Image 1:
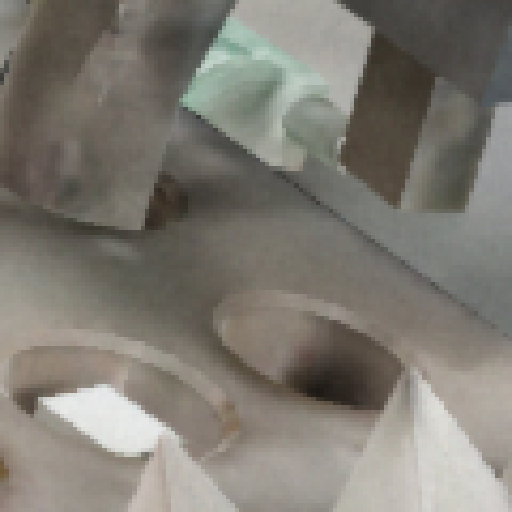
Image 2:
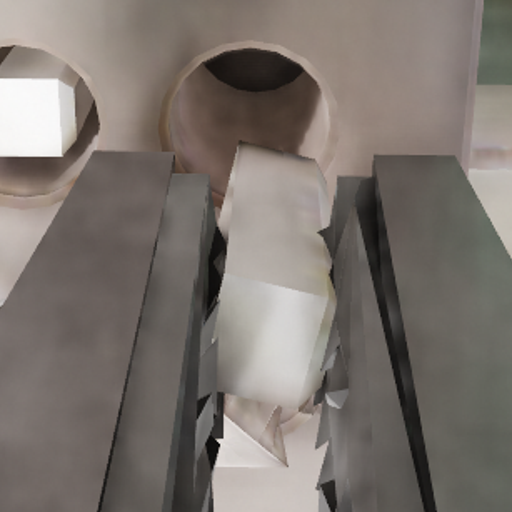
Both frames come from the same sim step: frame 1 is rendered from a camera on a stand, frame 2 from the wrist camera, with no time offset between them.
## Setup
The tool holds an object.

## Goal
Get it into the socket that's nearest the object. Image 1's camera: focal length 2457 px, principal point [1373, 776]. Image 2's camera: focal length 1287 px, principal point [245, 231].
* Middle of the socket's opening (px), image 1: [323, 349]
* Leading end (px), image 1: [408, 187]
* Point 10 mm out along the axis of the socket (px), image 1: [372, 214]
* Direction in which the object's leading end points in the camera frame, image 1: [-0.43, 0.80, 0.42]
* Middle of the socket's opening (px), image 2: [249, 128]
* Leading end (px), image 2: [273, 195]
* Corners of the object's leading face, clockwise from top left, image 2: [239, 140], [330, 162], [306, 248], [217, 226]
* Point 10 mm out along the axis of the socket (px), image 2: [245, 177]
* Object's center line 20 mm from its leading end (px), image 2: [271, 315]
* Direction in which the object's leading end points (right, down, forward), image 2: [0.03, -0.33, 0.94]
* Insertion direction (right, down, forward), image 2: [0.02, -0.39, 0.92]
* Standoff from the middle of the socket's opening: 12.0 mm
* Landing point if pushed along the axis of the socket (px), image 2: [274, 135]
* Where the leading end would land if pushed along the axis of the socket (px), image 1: [349, 349]

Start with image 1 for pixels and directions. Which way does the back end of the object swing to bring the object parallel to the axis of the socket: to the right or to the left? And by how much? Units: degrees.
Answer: Right, 3.4°

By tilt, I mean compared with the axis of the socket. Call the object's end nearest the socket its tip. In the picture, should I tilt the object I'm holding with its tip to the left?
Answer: Yes

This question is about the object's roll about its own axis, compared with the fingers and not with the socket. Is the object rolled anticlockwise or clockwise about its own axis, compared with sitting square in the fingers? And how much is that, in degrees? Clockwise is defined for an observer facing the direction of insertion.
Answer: Clockwise, 13.5°

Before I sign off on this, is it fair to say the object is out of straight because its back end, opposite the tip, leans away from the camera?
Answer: Yes

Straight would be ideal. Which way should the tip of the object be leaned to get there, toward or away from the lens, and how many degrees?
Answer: Away from the lens, 2.1°

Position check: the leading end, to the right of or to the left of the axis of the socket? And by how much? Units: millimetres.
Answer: Right, 1.4 mm

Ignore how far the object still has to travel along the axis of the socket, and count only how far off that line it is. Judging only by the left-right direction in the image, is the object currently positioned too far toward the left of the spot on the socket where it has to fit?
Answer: No

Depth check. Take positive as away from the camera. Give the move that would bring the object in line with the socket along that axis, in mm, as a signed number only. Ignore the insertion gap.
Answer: -1.3

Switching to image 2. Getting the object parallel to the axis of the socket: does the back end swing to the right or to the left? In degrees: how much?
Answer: Right, 0.2°
